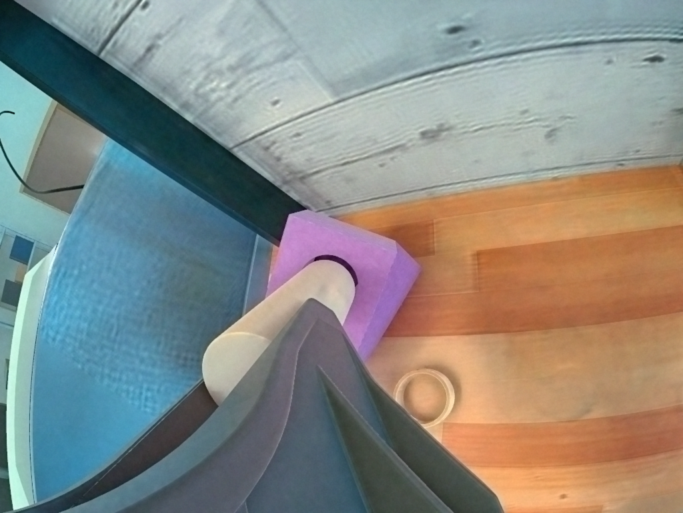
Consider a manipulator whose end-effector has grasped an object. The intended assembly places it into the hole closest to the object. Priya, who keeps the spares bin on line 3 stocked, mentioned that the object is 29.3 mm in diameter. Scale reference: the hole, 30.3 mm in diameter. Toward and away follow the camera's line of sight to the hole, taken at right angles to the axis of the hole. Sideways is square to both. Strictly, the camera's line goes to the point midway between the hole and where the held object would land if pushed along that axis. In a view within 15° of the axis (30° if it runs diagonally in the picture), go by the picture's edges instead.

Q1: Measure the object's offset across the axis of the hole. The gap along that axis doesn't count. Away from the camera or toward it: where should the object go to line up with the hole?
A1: Toward it
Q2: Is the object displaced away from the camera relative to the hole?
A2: Yes
